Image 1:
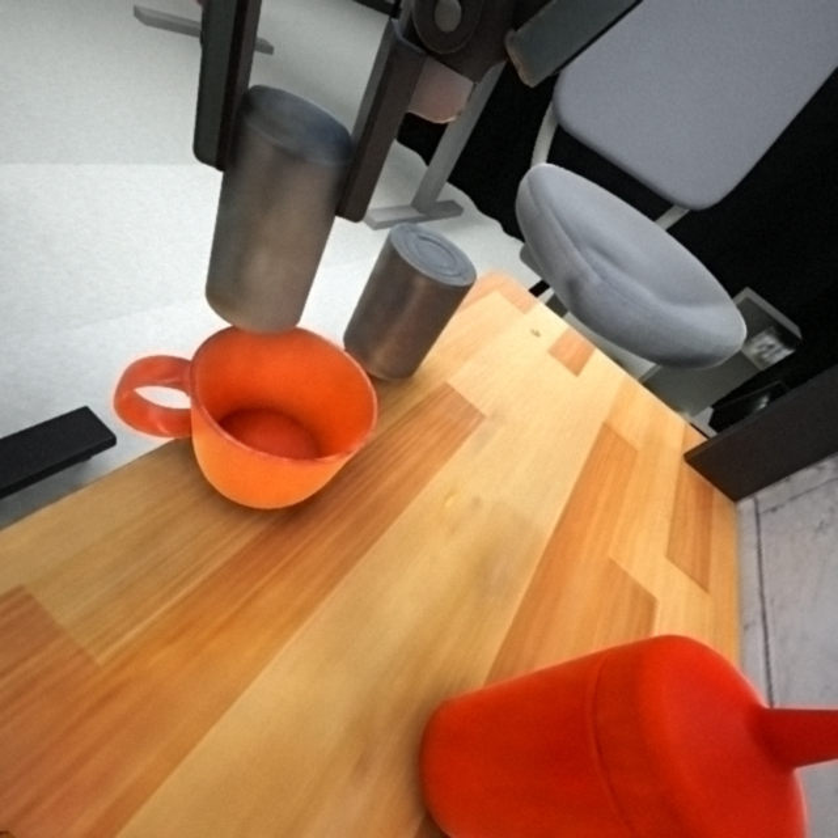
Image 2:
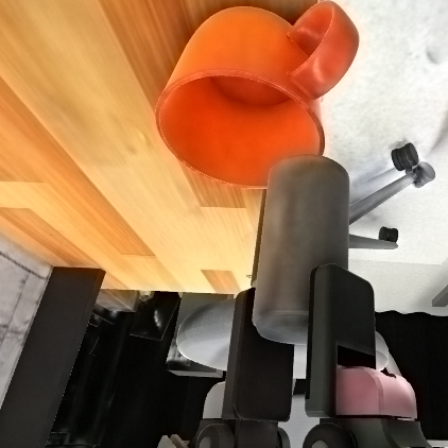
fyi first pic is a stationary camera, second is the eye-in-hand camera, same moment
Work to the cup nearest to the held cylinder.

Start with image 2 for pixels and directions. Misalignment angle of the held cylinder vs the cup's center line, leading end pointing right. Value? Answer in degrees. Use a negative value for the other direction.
0

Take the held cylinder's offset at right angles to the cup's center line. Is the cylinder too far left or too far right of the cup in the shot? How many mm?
Right, 24.5 mm
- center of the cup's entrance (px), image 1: [292, 385]
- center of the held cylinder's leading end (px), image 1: [255, 303]
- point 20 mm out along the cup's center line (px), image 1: [309, 339]
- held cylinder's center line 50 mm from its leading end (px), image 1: [296, 137]
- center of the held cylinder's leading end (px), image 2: [309, 179]
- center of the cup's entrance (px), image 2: [242, 141]
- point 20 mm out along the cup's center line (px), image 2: [234, 188]
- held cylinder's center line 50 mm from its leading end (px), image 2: [300, 319]
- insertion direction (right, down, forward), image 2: [0.04, -0.91, 0.42]
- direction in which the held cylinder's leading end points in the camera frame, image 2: [0.04, -0.91, 0.42]
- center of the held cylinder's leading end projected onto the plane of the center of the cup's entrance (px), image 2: [311, 151]
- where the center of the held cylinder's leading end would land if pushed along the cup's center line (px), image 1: [247, 332]
